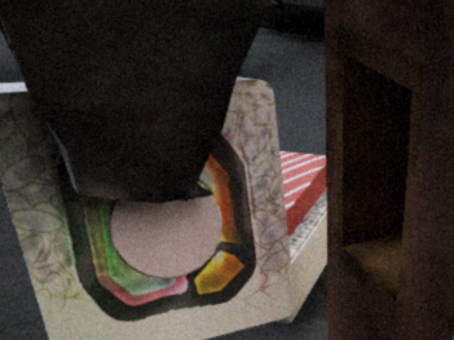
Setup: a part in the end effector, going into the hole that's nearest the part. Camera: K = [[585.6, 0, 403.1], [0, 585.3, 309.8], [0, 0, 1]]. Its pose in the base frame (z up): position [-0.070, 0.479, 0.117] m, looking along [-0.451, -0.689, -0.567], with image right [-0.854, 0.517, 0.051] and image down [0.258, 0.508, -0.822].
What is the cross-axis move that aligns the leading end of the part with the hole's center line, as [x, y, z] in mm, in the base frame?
[0.0, 1.7, -0.8]
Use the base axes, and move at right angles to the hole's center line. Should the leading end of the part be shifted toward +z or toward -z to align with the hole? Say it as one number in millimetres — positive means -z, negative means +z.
0.8
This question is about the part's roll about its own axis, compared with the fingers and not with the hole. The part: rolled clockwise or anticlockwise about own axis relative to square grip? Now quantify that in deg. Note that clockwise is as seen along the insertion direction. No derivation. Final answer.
anticlockwise, 6°
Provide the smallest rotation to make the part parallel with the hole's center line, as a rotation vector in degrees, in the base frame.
[0, 2, -2]
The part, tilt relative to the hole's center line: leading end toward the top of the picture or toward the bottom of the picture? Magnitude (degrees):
down, 1°
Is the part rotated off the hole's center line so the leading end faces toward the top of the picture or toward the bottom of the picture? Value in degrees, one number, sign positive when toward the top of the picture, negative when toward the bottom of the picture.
-1
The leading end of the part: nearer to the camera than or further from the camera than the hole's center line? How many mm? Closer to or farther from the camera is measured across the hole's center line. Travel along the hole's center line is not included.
further, 1.2 mm
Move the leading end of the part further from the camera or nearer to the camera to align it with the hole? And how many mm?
nearer, 1.2 mm
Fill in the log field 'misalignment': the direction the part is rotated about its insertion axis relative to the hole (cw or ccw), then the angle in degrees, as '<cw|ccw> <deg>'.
ccw 12
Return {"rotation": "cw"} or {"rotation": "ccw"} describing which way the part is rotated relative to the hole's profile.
{"rotation": "ccw"}
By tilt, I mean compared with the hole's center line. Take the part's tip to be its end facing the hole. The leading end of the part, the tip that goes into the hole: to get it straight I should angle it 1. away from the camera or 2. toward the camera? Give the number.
2
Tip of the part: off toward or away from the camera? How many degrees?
Away, 3°
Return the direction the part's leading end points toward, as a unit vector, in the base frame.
[-1.00, -0.03, -0.04]
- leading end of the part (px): (261, 194)
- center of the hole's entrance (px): (371, 182)
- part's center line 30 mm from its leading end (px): (71, 222)
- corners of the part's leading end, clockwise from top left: (225, 74), (272, 79), (296, 314), (252, 277)
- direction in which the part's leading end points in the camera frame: [0.83, -0.24, 0.49]
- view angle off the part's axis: 71°
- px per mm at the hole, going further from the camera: 2.3
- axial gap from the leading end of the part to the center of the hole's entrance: 21.2 mm
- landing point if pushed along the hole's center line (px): (367, 175)
